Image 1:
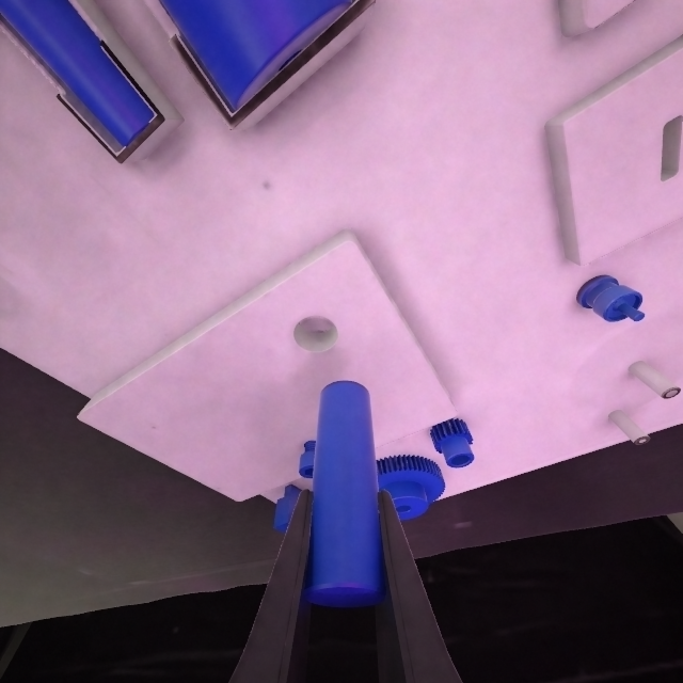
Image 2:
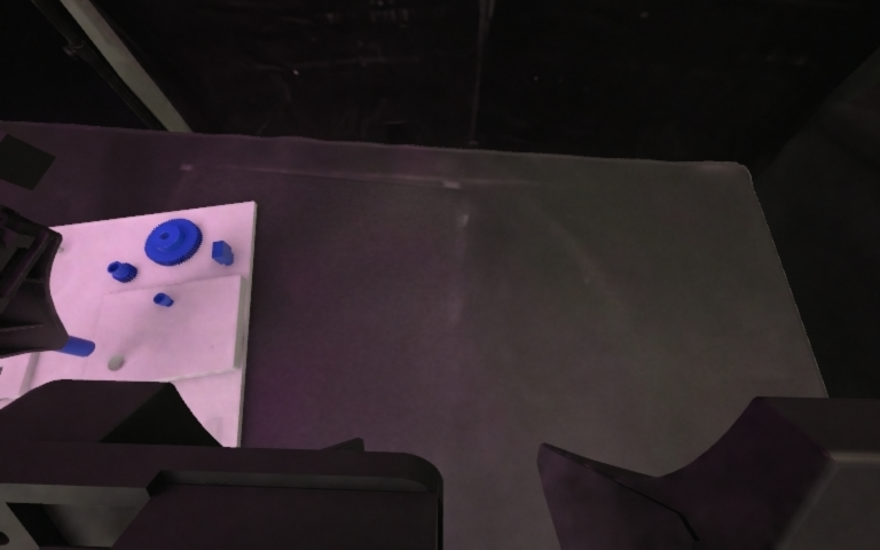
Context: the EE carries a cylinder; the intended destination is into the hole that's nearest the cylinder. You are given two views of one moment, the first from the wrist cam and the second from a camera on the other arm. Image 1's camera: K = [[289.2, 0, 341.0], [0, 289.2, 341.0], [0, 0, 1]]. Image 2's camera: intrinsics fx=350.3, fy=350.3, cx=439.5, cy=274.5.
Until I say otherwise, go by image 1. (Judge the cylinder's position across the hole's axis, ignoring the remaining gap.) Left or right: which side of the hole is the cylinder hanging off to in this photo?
right

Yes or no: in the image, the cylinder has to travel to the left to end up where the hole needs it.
Yes

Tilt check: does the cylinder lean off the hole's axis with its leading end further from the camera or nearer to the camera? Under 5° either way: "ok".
ok

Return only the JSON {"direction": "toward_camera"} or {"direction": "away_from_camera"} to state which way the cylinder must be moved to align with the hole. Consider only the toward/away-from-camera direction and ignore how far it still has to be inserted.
{"direction": "toward_camera"}

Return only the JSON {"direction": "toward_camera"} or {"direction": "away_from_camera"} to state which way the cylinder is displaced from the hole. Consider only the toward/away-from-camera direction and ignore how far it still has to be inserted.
{"direction": "away_from_camera"}

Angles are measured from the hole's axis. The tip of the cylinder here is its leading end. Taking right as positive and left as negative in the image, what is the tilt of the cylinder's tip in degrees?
3°

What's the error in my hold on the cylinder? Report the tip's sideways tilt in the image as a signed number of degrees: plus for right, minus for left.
3°
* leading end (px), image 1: (344, 396)
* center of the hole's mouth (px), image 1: (315, 335)
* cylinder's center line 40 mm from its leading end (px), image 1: (344, 542)
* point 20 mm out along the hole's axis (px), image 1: (314, 370)
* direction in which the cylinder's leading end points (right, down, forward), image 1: [0.01, -0.61, 0.79]
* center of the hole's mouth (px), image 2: (116, 362)
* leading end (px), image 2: (86, 348)
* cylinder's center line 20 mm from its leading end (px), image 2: (67, 344)
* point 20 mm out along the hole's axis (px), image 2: (99, 358)
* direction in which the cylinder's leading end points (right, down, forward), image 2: [-0.05, 0.40, 0.92]
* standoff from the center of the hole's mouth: 28.7 mm
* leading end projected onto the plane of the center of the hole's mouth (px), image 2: (112, 354)
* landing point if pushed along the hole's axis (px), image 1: (340, 342)

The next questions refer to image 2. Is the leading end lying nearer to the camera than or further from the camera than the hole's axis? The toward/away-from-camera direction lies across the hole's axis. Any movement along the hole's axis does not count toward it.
further

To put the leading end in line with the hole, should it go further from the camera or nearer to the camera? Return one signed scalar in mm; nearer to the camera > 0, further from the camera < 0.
8.6
